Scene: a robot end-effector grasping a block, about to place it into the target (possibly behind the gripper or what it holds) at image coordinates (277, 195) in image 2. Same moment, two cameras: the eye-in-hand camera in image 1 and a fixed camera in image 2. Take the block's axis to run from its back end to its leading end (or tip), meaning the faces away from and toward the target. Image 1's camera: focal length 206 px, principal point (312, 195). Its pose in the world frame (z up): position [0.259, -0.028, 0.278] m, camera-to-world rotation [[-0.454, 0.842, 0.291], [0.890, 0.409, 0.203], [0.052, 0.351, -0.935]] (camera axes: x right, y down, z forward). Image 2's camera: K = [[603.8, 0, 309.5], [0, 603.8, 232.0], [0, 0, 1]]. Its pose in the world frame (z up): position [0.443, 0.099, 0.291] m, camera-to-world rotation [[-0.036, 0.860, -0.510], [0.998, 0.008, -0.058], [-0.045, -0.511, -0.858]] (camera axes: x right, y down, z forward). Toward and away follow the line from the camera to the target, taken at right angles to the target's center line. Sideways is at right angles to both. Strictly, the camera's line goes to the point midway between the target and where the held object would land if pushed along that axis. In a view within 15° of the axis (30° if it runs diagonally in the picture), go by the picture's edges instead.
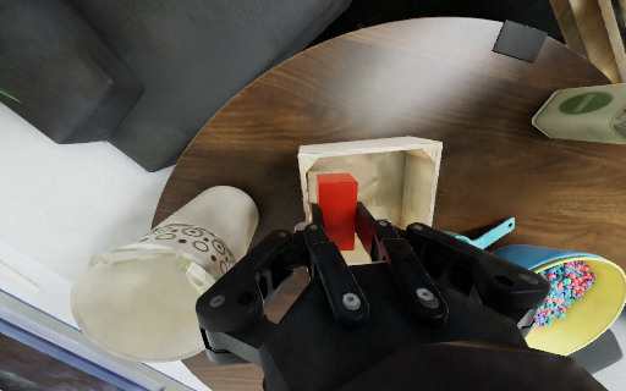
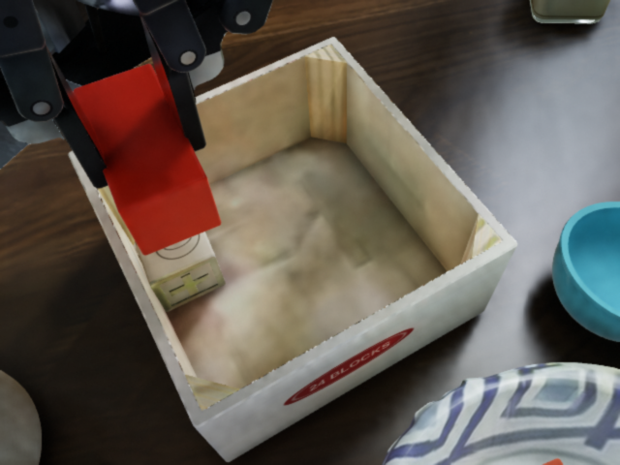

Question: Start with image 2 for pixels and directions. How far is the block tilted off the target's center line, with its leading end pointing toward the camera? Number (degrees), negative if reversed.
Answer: 1

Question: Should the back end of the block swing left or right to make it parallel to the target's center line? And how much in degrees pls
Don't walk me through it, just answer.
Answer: 1° left
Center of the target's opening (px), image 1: (369, 214)
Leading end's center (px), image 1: (332, 205)
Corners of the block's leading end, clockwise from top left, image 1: (315, 173), (349, 172), (347, 233), (316, 235)
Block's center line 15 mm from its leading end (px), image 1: (335, 212)
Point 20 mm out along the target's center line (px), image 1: (376, 223)
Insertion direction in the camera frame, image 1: [-0.05, -0.35, 0.93]
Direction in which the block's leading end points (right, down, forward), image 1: [-0.07, -0.34, 0.94]
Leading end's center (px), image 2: (157, 181)
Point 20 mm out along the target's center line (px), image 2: (272, 164)
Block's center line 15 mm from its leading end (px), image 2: (147, 155)
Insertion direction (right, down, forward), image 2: [0.05, 0.51, 0.86]
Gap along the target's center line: 0.014 m
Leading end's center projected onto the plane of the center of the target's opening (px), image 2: (167, 202)
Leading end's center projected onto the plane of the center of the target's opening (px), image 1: (330, 199)
